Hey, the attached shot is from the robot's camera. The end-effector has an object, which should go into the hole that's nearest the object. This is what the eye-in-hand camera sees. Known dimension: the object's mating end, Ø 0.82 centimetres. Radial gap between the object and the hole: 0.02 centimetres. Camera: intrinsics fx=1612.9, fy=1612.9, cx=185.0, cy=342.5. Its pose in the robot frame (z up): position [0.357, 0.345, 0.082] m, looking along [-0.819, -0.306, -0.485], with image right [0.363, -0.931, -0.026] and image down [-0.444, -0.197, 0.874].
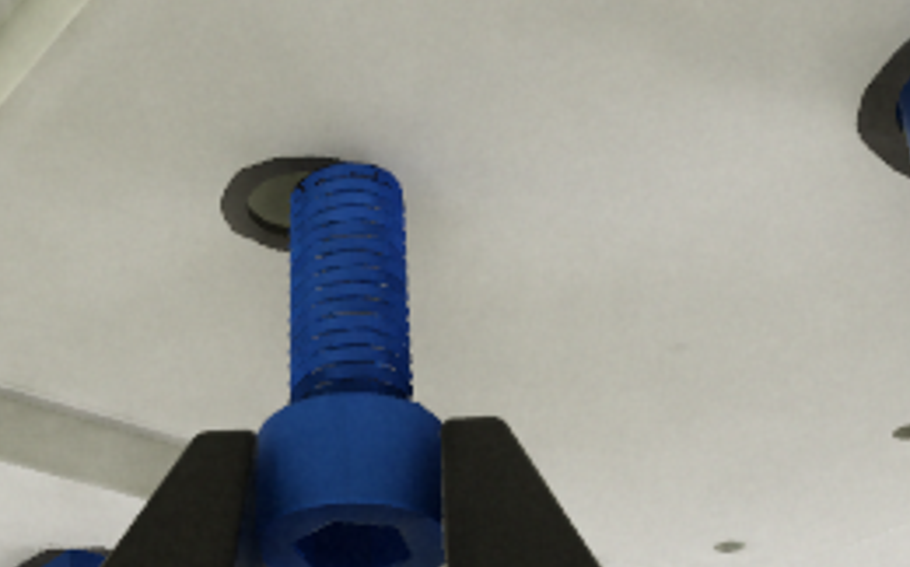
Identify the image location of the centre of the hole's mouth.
(305, 206)
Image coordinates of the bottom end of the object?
(346, 197)
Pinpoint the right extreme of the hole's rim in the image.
(366, 204)
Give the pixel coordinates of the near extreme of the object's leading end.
(346, 161)
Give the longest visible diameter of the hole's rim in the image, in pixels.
119 px
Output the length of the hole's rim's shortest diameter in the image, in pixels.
66 px
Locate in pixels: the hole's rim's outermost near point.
(304, 171)
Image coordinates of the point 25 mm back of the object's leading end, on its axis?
(352, 504)
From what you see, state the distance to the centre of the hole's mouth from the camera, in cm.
12.1 cm
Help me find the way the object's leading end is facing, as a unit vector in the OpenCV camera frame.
[0.04, -0.84, 0.54]
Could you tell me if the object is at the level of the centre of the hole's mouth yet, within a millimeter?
Yes
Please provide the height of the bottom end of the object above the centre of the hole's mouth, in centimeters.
0.07 cm
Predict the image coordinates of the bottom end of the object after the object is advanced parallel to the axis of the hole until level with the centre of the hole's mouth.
(346, 189)
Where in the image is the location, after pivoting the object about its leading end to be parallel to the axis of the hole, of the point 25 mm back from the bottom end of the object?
(355, 515)
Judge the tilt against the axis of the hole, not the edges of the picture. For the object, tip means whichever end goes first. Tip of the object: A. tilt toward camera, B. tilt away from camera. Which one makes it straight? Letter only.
A
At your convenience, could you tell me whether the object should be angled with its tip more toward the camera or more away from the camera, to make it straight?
Toward
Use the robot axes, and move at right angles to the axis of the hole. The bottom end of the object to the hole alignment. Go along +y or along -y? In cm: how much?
+y, 0.18 cm
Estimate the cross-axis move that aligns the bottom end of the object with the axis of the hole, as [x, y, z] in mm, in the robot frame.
[-3.1, 1.8, 0.0]
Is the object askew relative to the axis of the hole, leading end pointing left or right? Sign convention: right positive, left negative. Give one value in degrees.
0
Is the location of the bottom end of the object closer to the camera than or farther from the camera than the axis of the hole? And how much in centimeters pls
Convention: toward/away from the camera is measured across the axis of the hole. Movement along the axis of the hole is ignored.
Closer, 0.20 cm
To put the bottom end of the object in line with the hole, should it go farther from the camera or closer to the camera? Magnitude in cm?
Farther, 0.20 cm
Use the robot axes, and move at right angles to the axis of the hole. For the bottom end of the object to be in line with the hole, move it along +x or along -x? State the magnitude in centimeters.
-x, 0.31 cm
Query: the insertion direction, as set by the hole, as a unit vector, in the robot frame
[0.00, 0.00, -1.00]
